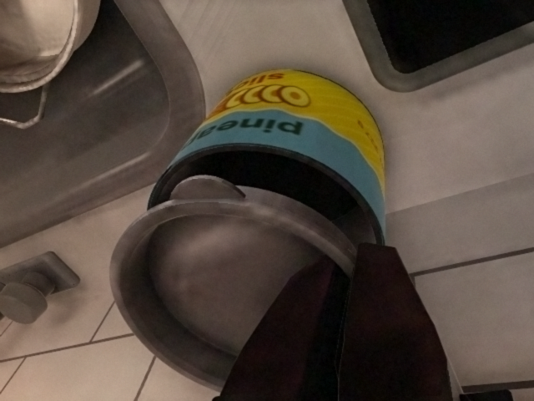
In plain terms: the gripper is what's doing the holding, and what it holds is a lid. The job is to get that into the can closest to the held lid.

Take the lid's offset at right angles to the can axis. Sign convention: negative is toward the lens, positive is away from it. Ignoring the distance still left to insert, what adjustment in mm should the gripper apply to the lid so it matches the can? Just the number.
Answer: -4.5
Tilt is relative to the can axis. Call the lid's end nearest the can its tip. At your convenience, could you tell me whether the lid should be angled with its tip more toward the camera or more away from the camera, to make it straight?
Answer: Toward
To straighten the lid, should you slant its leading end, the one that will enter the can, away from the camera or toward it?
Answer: toward
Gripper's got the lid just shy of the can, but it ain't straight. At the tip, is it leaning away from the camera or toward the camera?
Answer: Away
